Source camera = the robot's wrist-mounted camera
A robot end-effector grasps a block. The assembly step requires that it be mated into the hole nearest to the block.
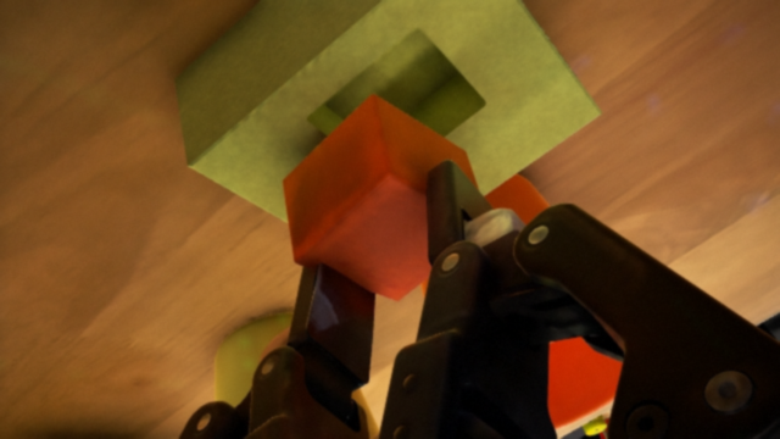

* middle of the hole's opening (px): (400, 110)
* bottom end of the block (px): (375, 164)
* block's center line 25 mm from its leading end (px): (392, 236)
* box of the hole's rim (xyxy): [303, 25, 490, 180]
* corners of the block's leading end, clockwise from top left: (279, 180), (372, 90), (469, 149), (378, 224)
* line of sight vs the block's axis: 47 degrees
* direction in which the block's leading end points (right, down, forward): [-0.18, -0.77, 0.62]
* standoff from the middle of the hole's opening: 9.6 mm
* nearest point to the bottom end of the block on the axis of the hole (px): (411, 134)
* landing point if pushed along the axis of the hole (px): (366, 141)

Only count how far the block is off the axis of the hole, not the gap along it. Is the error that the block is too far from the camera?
Yes

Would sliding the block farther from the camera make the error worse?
Yes

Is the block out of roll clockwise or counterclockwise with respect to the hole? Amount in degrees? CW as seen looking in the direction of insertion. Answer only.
counterclockwise, 10 degrees

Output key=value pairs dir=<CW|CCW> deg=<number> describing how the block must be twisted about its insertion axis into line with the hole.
dir=CW deg=10

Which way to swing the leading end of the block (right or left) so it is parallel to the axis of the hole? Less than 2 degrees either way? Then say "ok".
left

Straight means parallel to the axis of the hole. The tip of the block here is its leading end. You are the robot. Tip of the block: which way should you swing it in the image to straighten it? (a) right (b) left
b

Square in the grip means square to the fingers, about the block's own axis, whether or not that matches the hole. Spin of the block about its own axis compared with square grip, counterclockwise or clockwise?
counterclockwise
